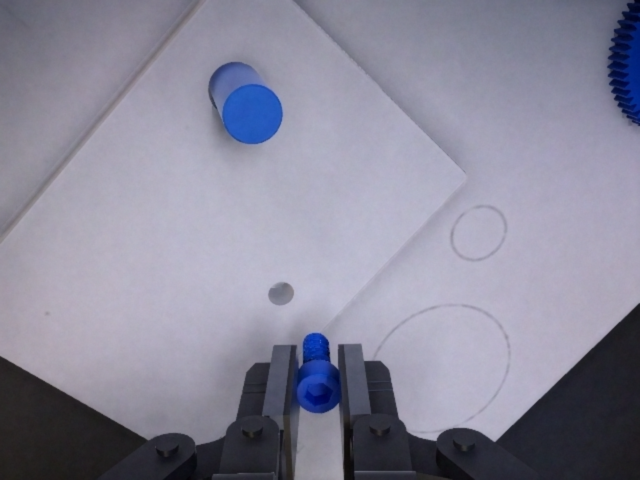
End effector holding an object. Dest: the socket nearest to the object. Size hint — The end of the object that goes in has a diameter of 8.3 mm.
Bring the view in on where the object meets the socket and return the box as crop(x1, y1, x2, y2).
crop(230, 230, 420, 420)
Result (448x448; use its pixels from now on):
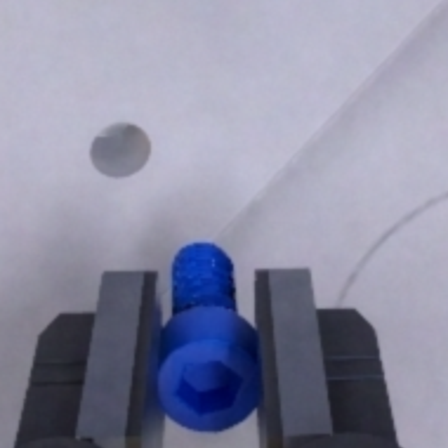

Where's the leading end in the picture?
[202, 268]

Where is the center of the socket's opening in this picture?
[121, 151]

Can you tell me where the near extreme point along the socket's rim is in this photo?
[110, 126]

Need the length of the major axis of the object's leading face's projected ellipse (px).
63 px

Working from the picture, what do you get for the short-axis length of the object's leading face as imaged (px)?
54 px

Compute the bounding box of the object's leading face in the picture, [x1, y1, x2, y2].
[171, 241, 233, 296]

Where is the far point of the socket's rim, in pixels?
[130, 175]

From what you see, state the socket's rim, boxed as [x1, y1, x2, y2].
[91, 124, 150, 177]

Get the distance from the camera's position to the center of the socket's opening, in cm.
25.0 cm

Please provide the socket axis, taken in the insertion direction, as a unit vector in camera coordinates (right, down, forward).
[-0.22, -0.38, 0.90]

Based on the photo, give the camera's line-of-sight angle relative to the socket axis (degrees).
29°

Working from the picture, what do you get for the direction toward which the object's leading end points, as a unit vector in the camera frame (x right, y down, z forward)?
[-0.04, -0.35, 0.94]

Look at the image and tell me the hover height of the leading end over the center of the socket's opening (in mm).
31.9 mm

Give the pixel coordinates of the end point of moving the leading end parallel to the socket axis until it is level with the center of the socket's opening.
[157, 160]

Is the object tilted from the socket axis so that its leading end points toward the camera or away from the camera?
away

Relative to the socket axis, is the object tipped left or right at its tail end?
left

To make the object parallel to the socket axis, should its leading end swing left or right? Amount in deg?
left, 9°

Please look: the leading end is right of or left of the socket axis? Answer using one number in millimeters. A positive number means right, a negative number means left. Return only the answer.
4.5

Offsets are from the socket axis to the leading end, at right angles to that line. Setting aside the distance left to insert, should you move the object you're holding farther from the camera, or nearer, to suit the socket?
Nearer

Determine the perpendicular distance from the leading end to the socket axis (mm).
5.9 mm
